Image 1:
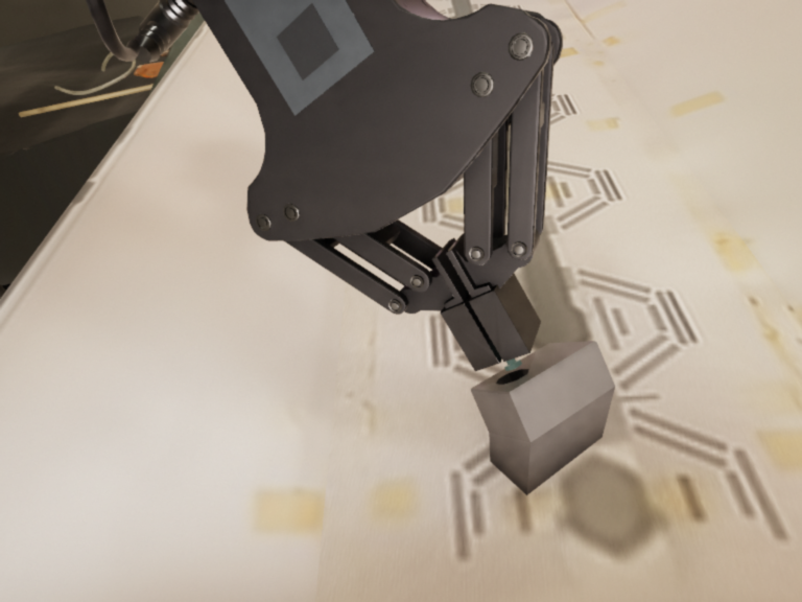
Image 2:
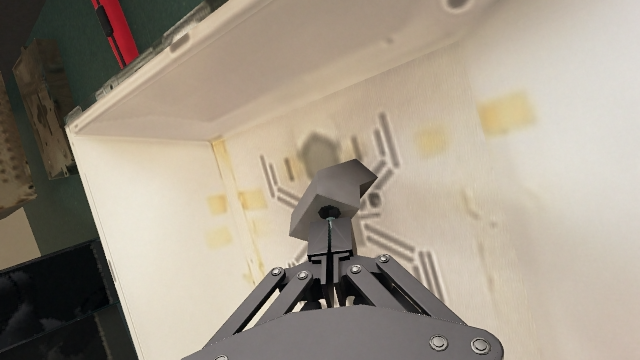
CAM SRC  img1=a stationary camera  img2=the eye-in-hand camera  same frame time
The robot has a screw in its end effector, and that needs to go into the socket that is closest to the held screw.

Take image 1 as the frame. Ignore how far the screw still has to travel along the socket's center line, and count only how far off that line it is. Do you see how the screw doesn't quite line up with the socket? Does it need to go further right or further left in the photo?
It needs to go further left.
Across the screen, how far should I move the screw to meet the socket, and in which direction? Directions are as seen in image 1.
1 mm to the left
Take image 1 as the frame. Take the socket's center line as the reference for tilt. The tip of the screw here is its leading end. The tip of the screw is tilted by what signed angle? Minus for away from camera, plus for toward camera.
+8°
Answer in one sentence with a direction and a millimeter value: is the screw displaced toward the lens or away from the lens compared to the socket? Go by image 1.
It is displaced 3 mm away from the lens.
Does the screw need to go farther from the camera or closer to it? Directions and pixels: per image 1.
Closer to the camera, by 3 mm.
